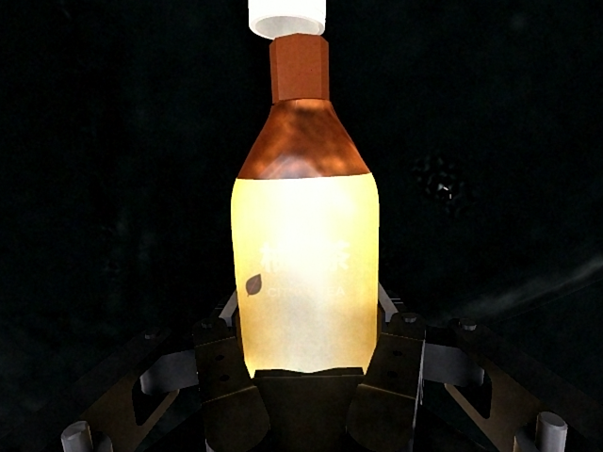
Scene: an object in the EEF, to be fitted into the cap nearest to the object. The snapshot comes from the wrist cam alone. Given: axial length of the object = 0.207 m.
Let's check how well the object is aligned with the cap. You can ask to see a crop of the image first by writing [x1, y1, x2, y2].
[120, 0, 360, 240]
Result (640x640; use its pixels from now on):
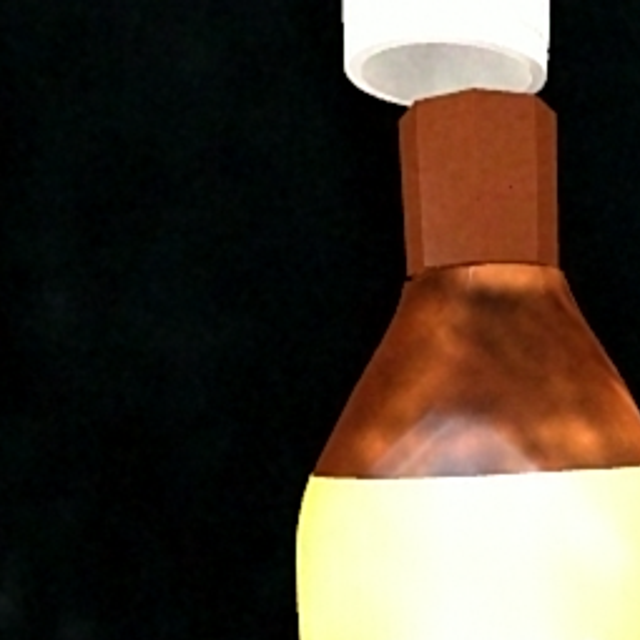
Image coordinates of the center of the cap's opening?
(446, 77)
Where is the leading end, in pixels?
(476, 117)
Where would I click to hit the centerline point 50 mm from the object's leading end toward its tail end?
(490, 457)
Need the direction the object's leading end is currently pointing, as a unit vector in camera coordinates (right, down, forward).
[-0.04, -0.97, -0.25]
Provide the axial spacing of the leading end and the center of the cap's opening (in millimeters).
4.5 mm
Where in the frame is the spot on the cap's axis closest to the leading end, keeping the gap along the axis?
(445, 112)
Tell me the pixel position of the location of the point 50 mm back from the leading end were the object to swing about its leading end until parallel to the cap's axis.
(471, 457)
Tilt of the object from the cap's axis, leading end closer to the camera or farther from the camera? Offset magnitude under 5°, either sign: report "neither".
neither
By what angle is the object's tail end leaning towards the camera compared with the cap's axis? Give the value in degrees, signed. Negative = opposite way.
1.2
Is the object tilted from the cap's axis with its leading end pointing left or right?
Left
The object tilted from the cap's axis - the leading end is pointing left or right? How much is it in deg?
Left, 3.5°
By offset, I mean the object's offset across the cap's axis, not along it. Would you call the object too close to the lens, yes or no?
No
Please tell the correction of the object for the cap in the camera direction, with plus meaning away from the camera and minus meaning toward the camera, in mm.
-1.8 mm
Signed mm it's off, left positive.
-4.6 mm
